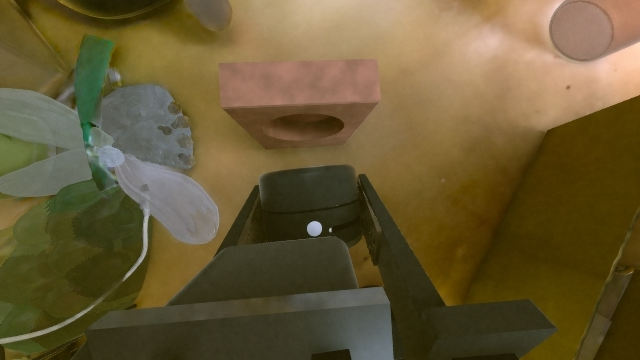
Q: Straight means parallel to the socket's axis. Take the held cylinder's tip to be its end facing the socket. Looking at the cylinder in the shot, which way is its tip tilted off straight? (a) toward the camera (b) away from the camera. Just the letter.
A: a
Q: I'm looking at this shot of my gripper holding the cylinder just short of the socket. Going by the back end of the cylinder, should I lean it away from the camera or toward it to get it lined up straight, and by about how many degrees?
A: Toward the camera, 4°
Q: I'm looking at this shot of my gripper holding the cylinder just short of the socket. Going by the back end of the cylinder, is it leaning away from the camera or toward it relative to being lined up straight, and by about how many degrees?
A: Away from the camera, 4°
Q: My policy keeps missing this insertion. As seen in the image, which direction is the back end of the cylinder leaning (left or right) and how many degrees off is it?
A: Right, 2 degrees
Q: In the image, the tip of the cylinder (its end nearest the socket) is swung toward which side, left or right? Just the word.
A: left
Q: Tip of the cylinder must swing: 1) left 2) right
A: 2
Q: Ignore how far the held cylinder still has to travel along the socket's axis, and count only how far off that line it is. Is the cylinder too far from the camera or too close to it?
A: Too close to the camera, by 20.2 mm.
